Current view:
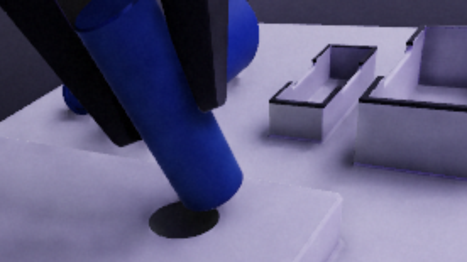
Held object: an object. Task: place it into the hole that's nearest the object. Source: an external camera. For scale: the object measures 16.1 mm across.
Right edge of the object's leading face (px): (243, 175)
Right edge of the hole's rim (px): (219, 214)
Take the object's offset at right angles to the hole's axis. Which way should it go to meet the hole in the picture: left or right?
Left
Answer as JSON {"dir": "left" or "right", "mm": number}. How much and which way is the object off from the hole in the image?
{"dir": "right", "mm": 8}
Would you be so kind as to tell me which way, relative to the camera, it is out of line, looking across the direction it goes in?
Away from the camera
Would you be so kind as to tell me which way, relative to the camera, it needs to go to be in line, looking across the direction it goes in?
Toward the camera
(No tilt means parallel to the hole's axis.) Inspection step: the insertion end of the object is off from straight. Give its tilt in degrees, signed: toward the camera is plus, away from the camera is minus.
-9°
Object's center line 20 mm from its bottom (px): (176, 123)
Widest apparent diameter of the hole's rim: 70 px
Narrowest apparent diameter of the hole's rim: 37 px
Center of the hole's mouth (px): (183, 218)
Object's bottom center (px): (212, 188)
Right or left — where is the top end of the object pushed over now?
It is pushed over to the left.
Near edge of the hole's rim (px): (184, 238)
